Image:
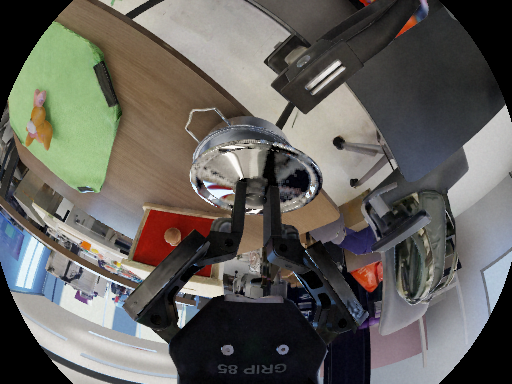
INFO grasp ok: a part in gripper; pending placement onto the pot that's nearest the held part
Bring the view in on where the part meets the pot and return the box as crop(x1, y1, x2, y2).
crop(130, 60, 360, 290)
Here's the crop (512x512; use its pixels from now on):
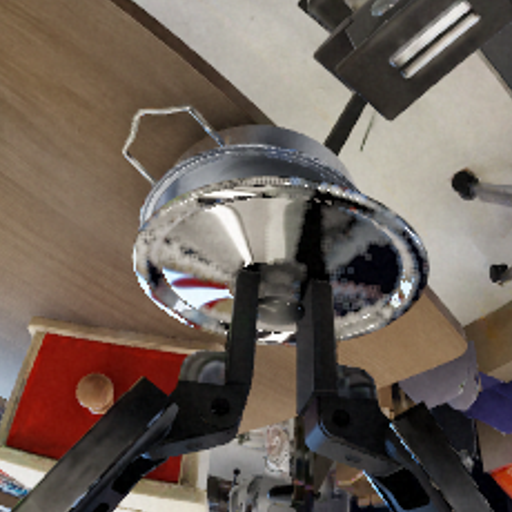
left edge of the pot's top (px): x=139, y=243
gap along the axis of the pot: 26.8 mm
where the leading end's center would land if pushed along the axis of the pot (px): x=282, y=227
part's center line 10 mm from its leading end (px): x=278, y=305
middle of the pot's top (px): x=256, y=252
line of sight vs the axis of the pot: 44.2°
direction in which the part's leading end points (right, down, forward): [0.05, -0.87, 0.50]
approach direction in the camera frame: [0.04, -0.76, 0.65]

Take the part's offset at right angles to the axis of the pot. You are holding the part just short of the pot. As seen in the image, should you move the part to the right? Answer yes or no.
No

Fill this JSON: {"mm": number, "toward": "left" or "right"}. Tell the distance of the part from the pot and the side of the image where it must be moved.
{"mm": 9.5, "toward": "left"}
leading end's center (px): x=279, y=279

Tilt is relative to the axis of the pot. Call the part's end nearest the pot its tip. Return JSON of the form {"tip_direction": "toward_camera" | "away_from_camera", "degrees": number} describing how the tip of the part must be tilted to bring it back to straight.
{"tip_direction": "away_from_camera", "degrees": 10.4}

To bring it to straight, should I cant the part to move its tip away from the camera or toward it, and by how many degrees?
Tip away from the camera, 10.4°

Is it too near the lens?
Yes

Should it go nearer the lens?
No
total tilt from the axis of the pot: 10.5°
